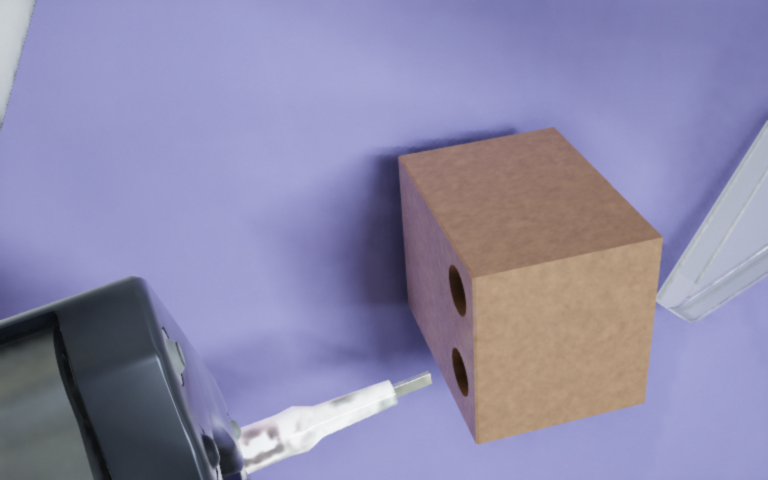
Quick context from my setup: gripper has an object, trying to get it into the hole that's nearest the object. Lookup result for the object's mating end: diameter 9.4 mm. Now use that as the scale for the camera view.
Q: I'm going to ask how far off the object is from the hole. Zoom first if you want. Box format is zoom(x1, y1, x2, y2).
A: zoom(270, 230, 500, 460)
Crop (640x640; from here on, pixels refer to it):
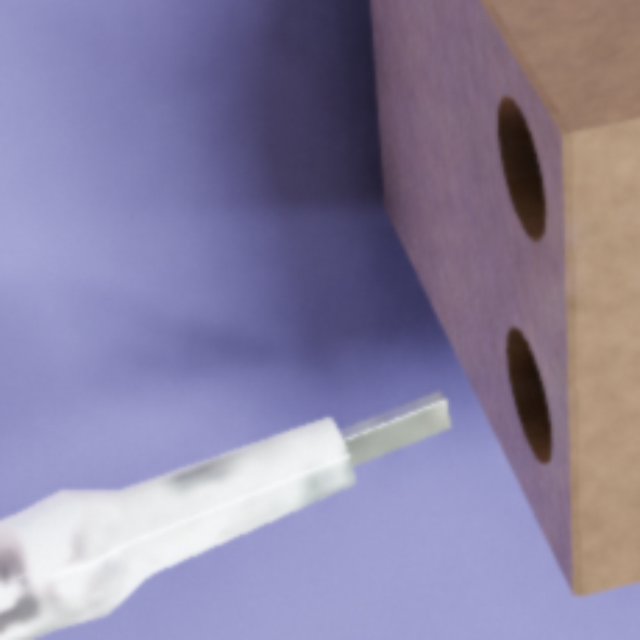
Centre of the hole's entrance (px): (528, 395)
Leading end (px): (446, 408)
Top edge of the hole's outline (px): (512, 326)
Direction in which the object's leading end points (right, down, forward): [0.92, -0.33, 0.19]
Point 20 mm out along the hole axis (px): (265, 457)
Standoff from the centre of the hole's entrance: 5.7 mm
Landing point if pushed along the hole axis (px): (519, 391)
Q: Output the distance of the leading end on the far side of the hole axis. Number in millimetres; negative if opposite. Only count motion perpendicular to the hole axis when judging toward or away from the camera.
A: 2.8
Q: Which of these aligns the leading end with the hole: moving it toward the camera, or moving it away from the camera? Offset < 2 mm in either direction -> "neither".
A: Toward
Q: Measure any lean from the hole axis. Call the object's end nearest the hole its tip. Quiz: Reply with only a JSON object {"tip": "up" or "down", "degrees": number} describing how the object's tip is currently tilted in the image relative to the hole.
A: {"tip": "up", "degrees": 8}
